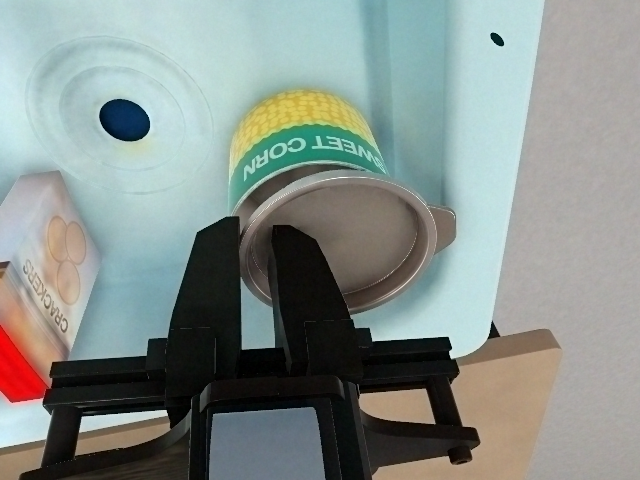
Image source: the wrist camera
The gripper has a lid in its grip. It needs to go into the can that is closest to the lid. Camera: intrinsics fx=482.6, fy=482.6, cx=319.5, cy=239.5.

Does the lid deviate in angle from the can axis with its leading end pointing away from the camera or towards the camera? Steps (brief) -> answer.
If it were straight, the lid would be seen about 41° from end-on
It's seen about 45° from end-on
Its tail end leans 45 - 41 = 4° away from the camera, so its leading end points towards the camera
=> towards

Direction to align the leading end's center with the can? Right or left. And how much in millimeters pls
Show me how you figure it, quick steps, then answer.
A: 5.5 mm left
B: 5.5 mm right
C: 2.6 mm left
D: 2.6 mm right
Leading end at (334, 238), can at (317, 239)
Gap along the axis ≈ 5.0 mm
Pushed straight in, it lands at (332, 228)
Its miss has a component of 16.6 px right
Scale that way ≈ 3.0 px/mm
Offset = 16.6 / 3.0 = 5.5 mm
=> A

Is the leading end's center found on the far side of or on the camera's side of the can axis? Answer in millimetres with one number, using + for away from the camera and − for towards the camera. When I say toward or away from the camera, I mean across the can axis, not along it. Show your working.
Leading end at (334, 238), can at (317, 239)
Gap along the axis ≈ 5.0 mm
Pushed straight in, it lands at (332, 228)
Its miss has a component of 7.3 px towards the camera
Scale that way ≈ 2.3 px/mm
Offset = 7.3 / 2.3 = 3.2 mm
=> -3.2
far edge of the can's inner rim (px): (330, 296)
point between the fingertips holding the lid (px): (253, 243)
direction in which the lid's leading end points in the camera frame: [-0.13, -0.69, 0.71]
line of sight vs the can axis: 40°
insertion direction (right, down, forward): [-0.12, -0.64, 0.76]
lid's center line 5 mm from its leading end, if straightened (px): (336, 248)
